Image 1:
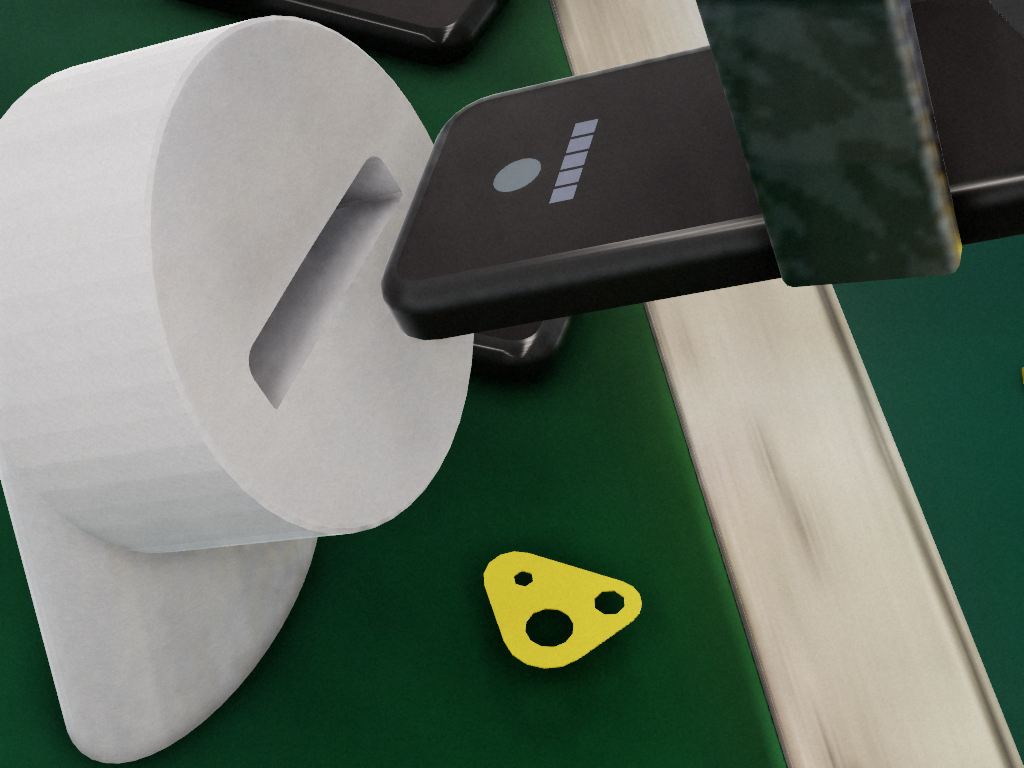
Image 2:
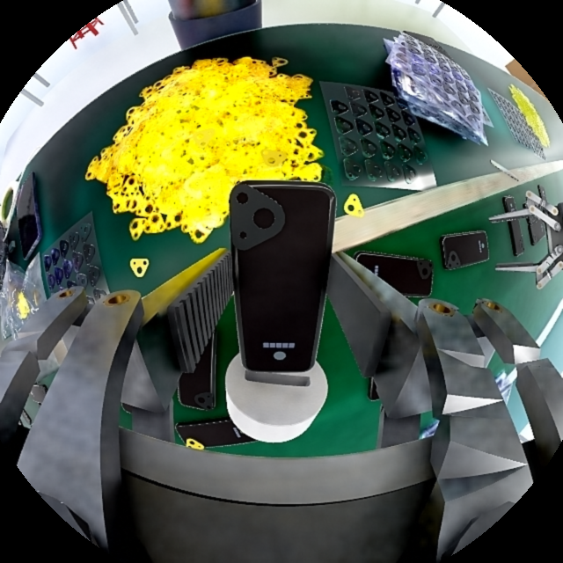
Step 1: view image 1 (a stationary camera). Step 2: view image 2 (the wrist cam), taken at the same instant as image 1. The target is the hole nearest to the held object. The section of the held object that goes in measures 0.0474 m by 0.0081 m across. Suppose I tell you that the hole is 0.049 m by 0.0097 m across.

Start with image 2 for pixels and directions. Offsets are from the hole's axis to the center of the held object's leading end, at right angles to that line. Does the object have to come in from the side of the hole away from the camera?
No

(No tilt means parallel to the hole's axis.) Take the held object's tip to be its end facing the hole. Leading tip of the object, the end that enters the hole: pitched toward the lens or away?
Toward the lens

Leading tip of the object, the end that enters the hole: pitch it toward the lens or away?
Away

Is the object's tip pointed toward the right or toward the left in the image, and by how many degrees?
Toward the right, 7.7°

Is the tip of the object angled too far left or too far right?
Too far right

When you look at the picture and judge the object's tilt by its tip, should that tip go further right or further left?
The tip should go further left.

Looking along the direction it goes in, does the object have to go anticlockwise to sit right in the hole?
No

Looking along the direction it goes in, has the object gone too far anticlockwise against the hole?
Yes

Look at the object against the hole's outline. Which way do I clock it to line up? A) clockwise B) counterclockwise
A

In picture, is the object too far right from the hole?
No

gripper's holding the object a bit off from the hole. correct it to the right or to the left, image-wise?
to the right
